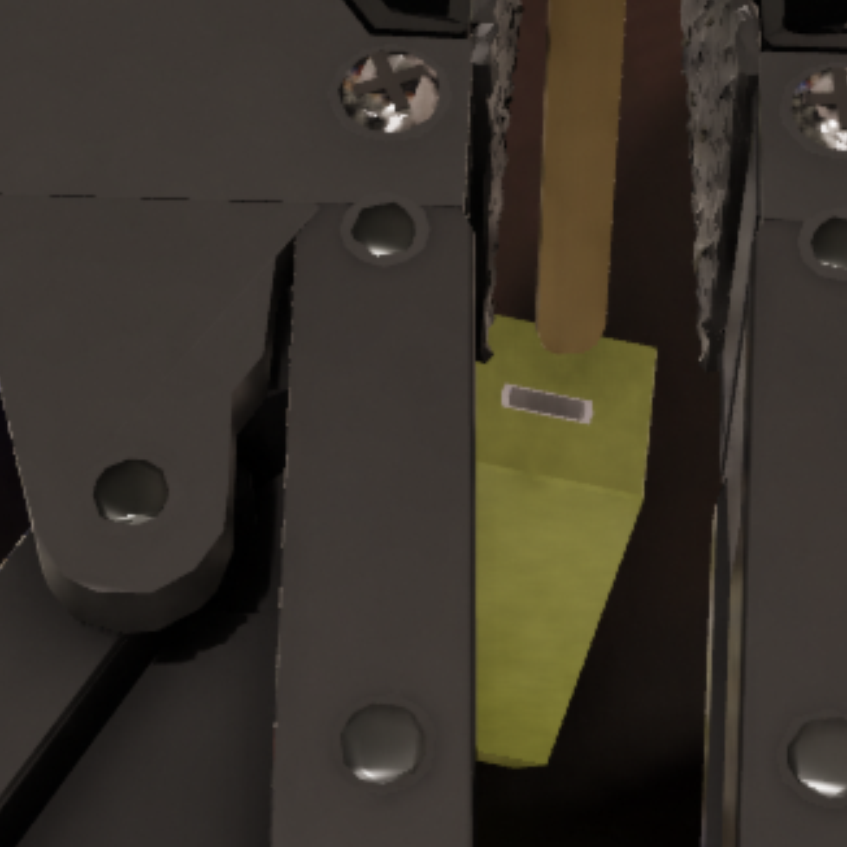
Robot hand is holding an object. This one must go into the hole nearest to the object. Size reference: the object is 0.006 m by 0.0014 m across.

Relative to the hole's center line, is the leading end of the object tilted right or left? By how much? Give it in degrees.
10° right

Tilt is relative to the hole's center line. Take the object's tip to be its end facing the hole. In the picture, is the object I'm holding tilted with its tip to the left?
No

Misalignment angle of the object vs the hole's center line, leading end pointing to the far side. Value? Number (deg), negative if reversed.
0
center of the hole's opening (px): [547, 403]
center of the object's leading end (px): [569, 348]
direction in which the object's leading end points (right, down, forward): [-0.03, 0.73, 0.68]
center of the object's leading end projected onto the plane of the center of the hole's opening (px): [550, 407]

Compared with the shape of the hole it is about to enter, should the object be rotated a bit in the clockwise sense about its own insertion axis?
Yes

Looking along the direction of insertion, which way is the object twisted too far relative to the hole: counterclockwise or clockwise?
counterclockwise
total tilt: 10°
